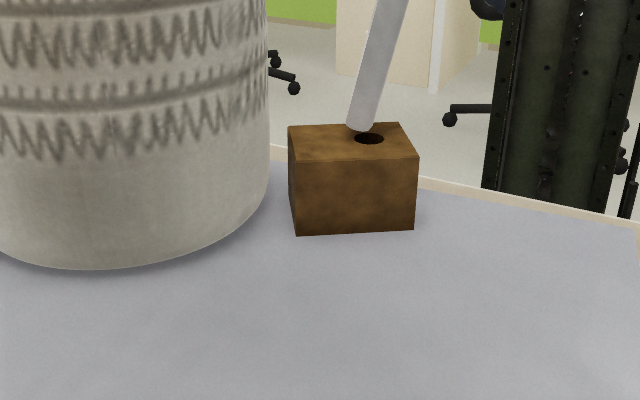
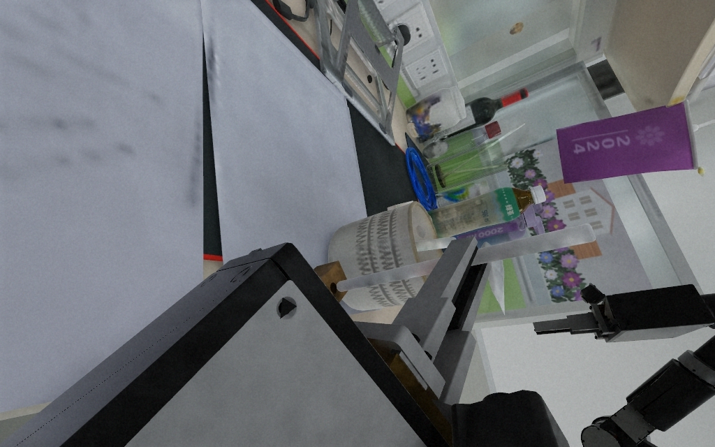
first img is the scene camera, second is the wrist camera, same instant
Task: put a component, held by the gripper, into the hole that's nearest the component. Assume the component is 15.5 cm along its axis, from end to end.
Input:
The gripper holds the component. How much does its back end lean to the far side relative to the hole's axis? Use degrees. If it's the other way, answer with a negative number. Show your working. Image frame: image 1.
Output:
If it were straight, the component would be seen about 68° from end-on
It's seen about 66° from end-on
Its back end leans 68 - 66 = 2° to the near side, so its leading end points to the far side
=> -2
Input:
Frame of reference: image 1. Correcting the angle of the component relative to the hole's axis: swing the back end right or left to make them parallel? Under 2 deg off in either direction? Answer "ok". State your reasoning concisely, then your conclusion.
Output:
Leading end at [357, 126]
30 mm back along its center line: [386, 22]
If it were straight, that would be at [361, 17]
The difference has a component of 25.5 px right
At about 3.92 px/mm, that's 25.5 / 3.92 = 6.5 mm
Its back end leans asin(6.5 / 30) = 13° that way, so its leading end points left
=> left
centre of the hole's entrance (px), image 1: [369, 138]
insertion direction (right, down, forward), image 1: [-0.01, 0.88, 0.47]
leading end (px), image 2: [339, 286]
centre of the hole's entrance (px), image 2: [333, 288]
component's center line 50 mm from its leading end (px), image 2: [392, 275]
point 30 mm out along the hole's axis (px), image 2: [368, 280]
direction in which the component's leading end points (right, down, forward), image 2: [-0.72, 0.29, 0.63]
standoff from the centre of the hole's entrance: 3.1 mm
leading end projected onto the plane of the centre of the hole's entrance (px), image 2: [336, 287]
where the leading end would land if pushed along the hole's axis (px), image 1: [356, 137]
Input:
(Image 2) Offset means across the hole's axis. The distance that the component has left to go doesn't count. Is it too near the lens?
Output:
No
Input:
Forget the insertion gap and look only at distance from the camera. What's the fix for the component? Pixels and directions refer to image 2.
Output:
Move it toward the camera.
